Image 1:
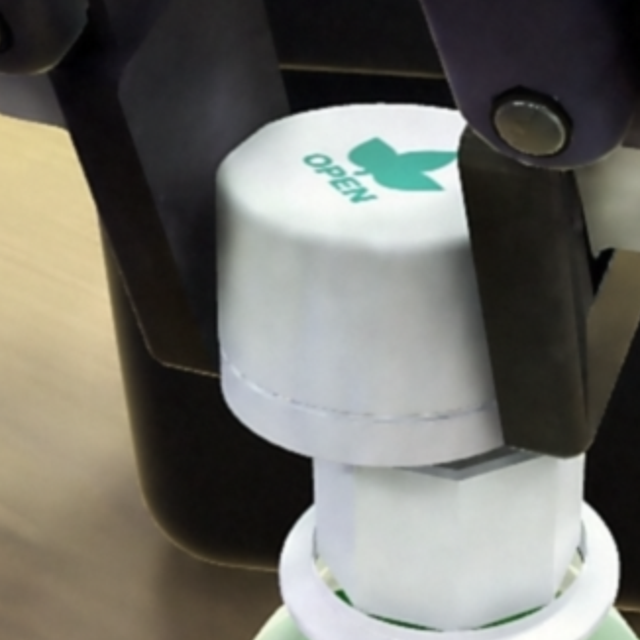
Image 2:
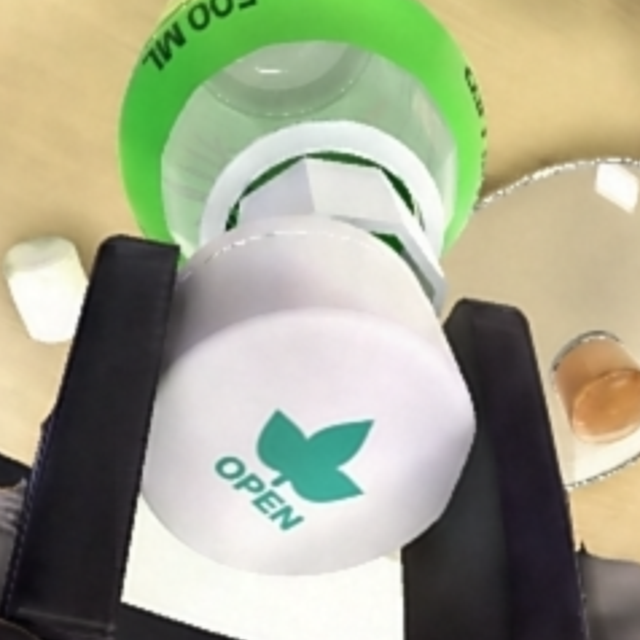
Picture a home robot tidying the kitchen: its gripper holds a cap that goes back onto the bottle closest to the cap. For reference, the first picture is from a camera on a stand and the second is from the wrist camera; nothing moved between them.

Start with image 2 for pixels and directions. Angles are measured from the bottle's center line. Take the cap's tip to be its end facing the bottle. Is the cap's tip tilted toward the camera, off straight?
No.
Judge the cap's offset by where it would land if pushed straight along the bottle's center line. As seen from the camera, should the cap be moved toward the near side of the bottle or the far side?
near
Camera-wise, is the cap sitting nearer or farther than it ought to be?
farther
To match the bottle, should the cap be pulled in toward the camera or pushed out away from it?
Pulled in
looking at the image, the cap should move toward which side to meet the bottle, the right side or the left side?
the right side
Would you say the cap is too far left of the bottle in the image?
Yes
